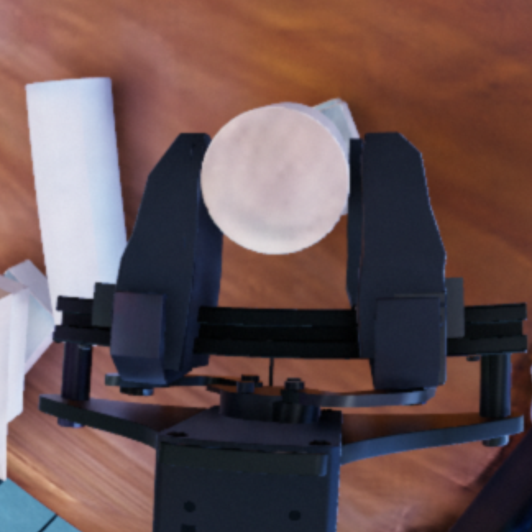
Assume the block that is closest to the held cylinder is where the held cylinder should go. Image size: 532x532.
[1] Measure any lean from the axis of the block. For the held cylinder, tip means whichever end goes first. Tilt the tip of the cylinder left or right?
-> Right
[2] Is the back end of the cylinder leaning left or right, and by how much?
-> Right, 6°
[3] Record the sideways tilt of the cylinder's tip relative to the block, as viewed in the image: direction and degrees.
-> Left, 6°
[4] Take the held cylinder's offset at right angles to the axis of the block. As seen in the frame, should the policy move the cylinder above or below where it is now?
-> Below
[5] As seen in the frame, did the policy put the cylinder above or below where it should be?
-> Above
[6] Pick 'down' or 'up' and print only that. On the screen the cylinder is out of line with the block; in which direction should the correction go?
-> down
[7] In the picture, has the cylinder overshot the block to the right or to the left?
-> It has overshot to the left.
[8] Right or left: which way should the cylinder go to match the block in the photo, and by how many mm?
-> Right, 1.9 mm
